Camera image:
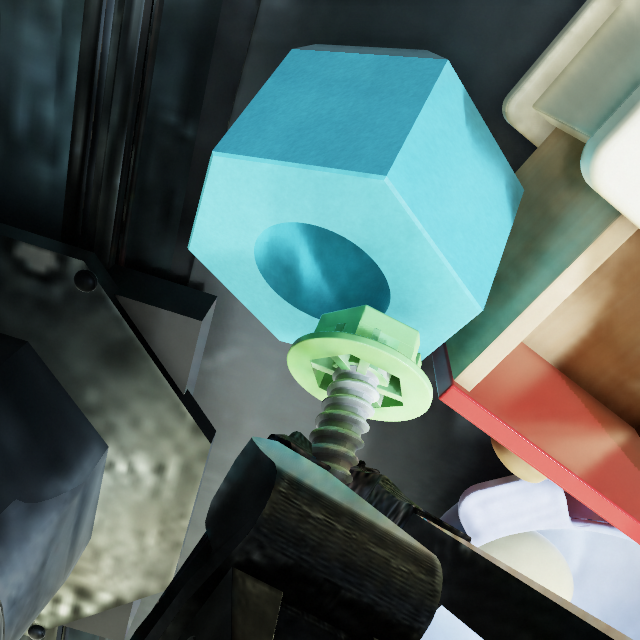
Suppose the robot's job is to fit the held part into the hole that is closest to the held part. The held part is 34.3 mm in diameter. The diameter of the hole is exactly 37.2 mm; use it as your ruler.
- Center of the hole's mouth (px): x=320, y=277
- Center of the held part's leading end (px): x=372, y=338
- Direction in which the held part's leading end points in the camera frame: [0.33, -0.79, 0.53]
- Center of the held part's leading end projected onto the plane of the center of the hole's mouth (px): x=388, y=304
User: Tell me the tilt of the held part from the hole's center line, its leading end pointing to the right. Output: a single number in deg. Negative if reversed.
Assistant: -4
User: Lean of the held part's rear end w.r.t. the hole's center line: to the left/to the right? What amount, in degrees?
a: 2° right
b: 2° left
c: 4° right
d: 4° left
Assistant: c
